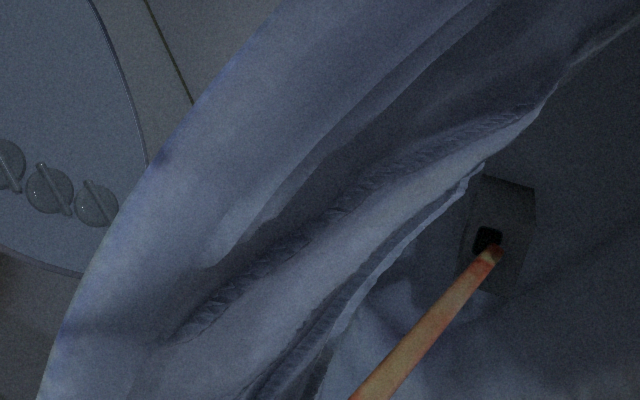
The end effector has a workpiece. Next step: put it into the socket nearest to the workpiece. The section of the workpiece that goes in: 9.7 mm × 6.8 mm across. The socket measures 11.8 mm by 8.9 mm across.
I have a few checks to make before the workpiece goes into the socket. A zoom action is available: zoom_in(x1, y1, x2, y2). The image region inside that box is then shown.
zoom_in(440, 190, 540, 290)
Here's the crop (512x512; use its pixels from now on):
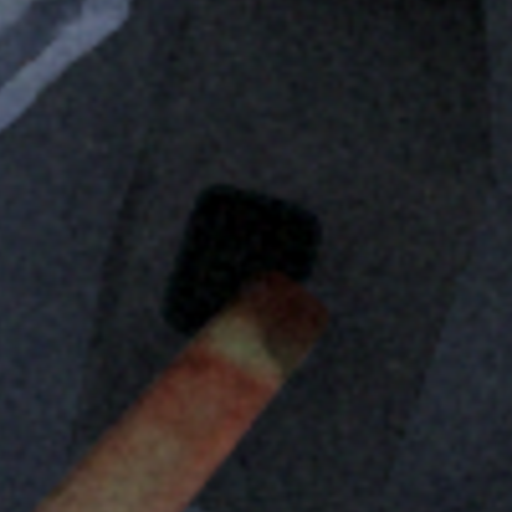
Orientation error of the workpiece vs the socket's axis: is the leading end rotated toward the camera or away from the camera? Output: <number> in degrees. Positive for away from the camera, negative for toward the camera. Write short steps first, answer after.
Leading end at x=283, y=309
30 mm back along its center line: x=181, y=430
If it were straight, that would be at x=270, y=480
The difference has a component of 34.3 px toward the camera
At about 12.99 px/mm, that's 34.3 / 12.99 = 2.6 mm
Its rear end leans asin(2.6 / 30) = 5° that way, so its leading end points away from the camera
Answer: +5
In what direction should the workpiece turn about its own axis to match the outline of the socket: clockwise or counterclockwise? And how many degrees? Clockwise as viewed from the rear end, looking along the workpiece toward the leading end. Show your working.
Across its leading end, its midline runs from x=247, y=282 to x=320, y=336
Matched to the socket, that would run from x=241, y=292 to x=326, y=326
So it's rolled about 16° clockwise
Answer: counterclockwise, 16°
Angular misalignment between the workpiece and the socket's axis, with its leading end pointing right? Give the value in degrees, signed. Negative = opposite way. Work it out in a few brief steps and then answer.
Leading end at x=283, y=309
30 mm back along its center line: x=181, y=430
If it were straight, that would be at x=270, y=480
The difference has a component of 93.3 px left
At about 14.79 px/mm, that's 93.3 / 14.79 = 6.3 mm
Its rear end leans asin(6.3 / 30) = 12° that way, so its leading end points right
Answer: +12
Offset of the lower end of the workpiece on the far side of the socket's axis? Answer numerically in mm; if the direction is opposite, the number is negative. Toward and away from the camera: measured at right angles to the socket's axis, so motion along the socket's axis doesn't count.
+1.4
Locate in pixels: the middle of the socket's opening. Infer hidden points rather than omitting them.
x=240, y=271
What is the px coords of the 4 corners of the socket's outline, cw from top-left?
x=207, y=187, x=320, y=221, x=274, y=354, x=162, y=319
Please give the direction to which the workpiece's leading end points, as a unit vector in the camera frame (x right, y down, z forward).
[0.45, -0.22, 0.86]
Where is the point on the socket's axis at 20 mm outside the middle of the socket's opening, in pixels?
x=229, y=377
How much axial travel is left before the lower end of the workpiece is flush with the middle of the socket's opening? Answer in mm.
3.4 mm
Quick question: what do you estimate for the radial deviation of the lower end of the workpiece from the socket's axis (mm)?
3.8 mm
